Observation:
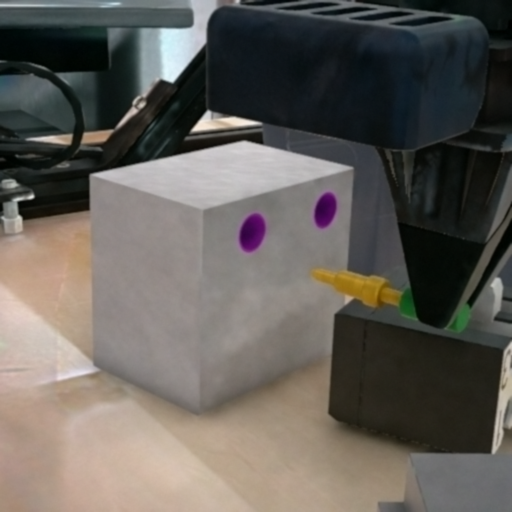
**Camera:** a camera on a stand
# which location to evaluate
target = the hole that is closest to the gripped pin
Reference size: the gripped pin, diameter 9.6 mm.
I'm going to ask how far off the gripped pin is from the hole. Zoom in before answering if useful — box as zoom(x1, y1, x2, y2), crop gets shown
zoom(220, 190, 460, 430)
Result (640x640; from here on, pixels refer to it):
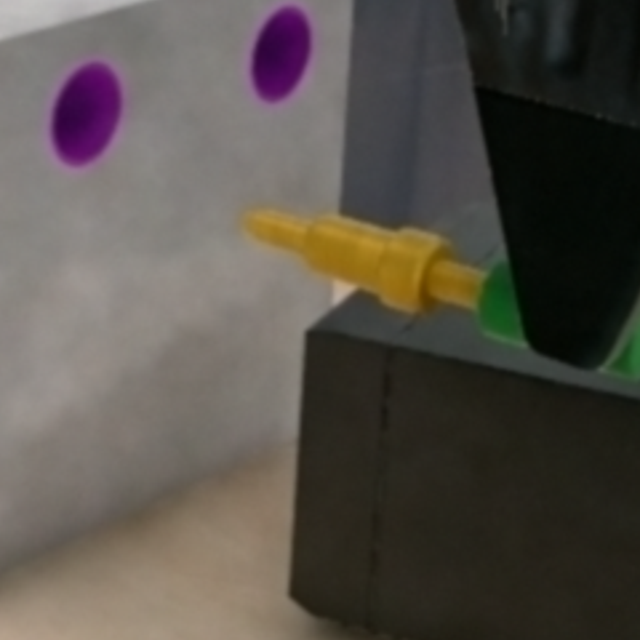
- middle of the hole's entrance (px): [86, 114]
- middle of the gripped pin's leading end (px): [244, 220]
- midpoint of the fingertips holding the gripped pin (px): [614, 341]
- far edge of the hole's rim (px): [114, 124]
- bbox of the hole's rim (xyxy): [54, 68, 118, 160]
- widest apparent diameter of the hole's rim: 95 px
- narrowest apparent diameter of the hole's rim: 60 px
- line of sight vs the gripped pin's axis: 58.8°
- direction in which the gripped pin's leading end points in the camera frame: [-0.79, -0.24, 0.56]
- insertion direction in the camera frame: [-0.74, -0.25, 0.63]
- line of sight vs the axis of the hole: 50.7°
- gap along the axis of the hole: 29 mm
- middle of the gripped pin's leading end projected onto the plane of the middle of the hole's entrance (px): [76, 165]

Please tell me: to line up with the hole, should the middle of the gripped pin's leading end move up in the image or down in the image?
up

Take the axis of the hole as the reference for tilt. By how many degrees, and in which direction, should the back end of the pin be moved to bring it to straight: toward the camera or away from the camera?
4.4°, toward the camera

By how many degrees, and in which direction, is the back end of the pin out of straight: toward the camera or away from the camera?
4.4°, away from the camera
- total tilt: 4.6°
